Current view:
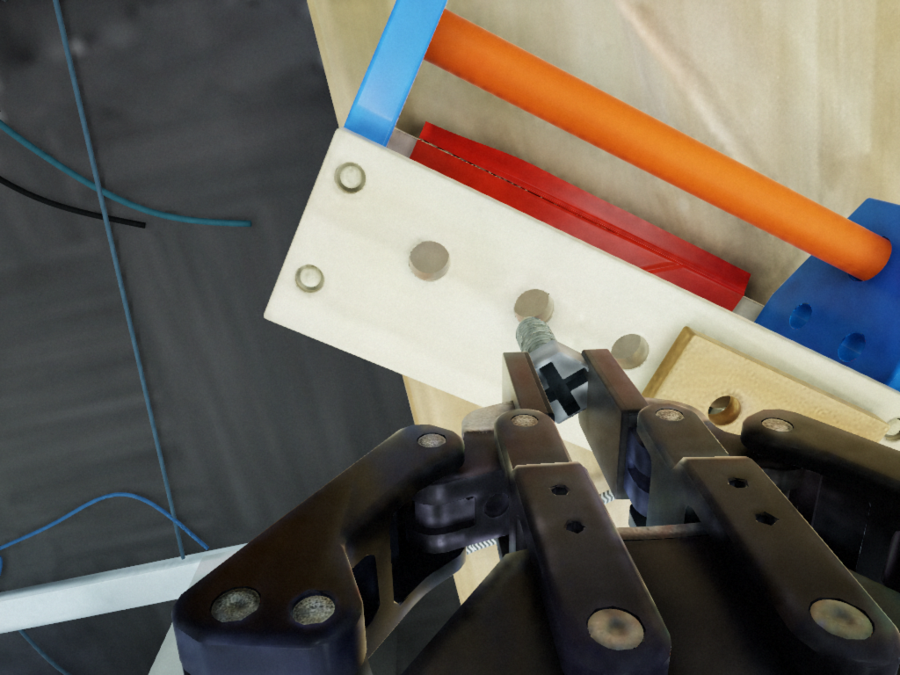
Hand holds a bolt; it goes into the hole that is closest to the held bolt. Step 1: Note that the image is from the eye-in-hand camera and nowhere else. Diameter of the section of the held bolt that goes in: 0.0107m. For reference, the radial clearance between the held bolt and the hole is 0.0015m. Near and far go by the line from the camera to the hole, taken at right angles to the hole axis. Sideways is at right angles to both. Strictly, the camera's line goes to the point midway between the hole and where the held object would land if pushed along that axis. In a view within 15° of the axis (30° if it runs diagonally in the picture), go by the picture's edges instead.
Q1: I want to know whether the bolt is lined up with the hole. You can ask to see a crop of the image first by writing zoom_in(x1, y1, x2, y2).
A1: zoom_in(440, 270, 570, 400)
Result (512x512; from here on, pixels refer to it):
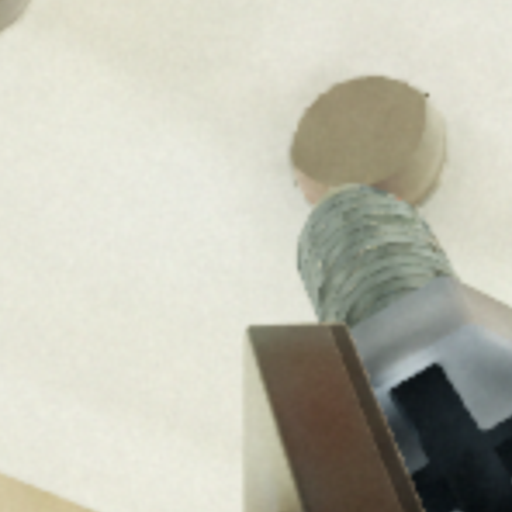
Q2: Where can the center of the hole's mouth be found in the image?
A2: [369, 152]
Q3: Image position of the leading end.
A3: [350, 223]
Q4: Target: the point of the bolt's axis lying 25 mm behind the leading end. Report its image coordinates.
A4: [401, 328]
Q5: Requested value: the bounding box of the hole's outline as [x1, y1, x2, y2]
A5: [292, 77, 446, 225]
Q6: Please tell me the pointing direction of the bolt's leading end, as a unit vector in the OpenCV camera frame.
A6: [-0.03, -0.32, 0.95]
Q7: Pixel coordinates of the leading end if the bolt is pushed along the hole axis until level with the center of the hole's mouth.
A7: [317, 150]
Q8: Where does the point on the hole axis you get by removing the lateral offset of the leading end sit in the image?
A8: [407, 225]
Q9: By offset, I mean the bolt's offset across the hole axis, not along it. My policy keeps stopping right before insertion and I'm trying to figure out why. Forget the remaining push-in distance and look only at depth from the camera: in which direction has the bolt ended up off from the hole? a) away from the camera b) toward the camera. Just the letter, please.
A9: b
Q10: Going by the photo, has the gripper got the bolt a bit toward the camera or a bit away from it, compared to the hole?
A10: A bit toward the camera, 2.3 mm.
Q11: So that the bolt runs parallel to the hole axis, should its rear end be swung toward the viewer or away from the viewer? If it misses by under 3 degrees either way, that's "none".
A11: none
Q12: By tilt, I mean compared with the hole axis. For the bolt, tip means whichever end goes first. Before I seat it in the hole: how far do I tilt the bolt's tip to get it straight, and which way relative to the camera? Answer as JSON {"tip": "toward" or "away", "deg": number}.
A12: {"tip": "toward", "deg": 2}
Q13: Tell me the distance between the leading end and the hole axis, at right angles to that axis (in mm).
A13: 4.7 mm
